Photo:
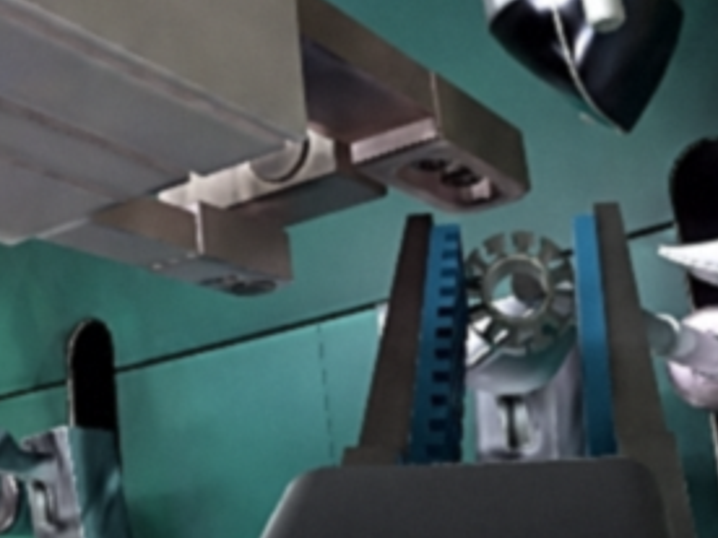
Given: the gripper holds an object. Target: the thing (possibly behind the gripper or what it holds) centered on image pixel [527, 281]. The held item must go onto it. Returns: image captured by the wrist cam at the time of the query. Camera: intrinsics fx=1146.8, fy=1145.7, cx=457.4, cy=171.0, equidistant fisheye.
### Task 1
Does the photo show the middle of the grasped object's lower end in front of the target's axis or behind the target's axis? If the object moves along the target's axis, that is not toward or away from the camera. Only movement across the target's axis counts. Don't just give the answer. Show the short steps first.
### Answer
Leading end at (519, 299), target at (527, 281)
Gap along the axis ≈ 5.0 mm
Pushed straight on, it lands at (532, 304)
Its miss has a component of 12.8 px toward the viewer
Scale that way ≈ 5.69 px/mm
Offset = 12.8 / 5.69 = 2.2 mm
So: In front
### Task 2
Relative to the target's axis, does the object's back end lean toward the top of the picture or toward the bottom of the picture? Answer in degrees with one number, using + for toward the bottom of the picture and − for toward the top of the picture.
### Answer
-7
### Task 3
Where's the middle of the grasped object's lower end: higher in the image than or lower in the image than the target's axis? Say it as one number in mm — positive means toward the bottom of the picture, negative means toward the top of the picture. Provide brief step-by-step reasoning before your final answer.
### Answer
Leading end at (519, 299), target at (527, 281)
Gap along the axis ≈ 5.0 mm
Pushed straight on, it lands at (532, 304)
Its miss has a component of 19.8 px toward the bottom of the picture
Scale that way ≈ 6.3 px/mm
Offset = 19.8 / 6.3 = 3.1 mm
So: 3.1
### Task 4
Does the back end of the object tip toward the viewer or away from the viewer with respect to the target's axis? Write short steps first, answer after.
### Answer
Leading end at (519, 299)
10 mm back along its center line: (517, 289)
If it were straight, that would be at (491, 289)
The difference has a component of 21.8 px toward the viewer
At about 6.11 px/mm, that's 21.8 / 6.11 = 3.6 mm
Its back end leans asin(3.6 / 10) = 21° that way, so its leading end points away from the viewer
So: Toward
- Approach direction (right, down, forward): [0.46, 0.25, 0.85]
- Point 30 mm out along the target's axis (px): (439, 244)
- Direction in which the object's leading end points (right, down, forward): [0.08, 0.25, 0.96]
